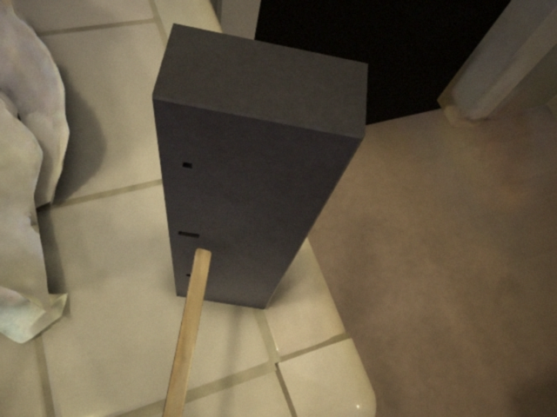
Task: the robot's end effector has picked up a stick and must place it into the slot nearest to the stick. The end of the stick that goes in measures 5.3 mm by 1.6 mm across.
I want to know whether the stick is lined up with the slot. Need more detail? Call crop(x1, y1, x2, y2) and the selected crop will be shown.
crop(130, 210, 260, 340)
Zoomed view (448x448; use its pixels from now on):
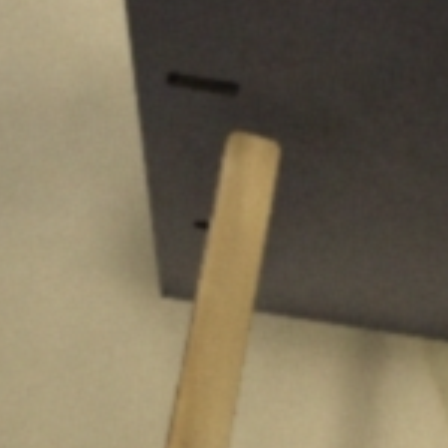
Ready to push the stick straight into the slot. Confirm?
No. Tilt the stick's back end 4° away from the camera, pivoting on its leading end. Twist it 14° counterclockwise, as seen from its back end. Shift the stick 6 mm left and 1 mm toward the camera. Then guide it straight in.
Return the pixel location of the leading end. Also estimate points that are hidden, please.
[255, 138]
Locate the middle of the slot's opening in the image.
[202, 84]
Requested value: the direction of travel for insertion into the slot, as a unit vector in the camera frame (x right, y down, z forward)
[0.11, -0.89, 0.44]
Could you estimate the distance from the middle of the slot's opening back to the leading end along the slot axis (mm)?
4
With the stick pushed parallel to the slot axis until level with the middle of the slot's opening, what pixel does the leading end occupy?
[262, 100]
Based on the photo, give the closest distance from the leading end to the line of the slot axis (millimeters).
6
